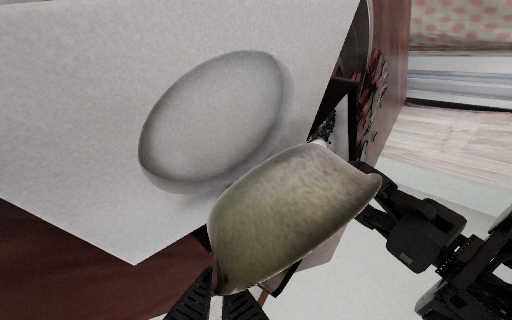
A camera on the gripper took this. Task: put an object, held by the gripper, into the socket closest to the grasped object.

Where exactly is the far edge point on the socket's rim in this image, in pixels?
[254, 167]

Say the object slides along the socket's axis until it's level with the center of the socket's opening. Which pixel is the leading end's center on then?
[248, 162]

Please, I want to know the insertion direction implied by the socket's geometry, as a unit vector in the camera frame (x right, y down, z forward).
[-0.57, -0.67, 0.47]

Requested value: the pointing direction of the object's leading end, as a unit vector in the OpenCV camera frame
[-0.56, -0.81, 0.18]

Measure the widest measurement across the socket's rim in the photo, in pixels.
179

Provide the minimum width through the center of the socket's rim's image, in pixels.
116

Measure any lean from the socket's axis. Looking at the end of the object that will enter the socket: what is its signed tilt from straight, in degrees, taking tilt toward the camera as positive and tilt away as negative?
18.0°

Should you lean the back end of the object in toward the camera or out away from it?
toward

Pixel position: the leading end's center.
[256, 172]

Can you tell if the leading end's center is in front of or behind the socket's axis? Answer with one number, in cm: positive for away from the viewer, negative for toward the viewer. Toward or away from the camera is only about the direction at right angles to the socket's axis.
3.23

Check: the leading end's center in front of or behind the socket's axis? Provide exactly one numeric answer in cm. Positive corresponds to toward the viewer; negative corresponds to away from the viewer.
-3.23

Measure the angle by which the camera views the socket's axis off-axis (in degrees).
52.6

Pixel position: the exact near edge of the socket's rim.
[180, 75]

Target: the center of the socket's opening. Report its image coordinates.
[230, 138]
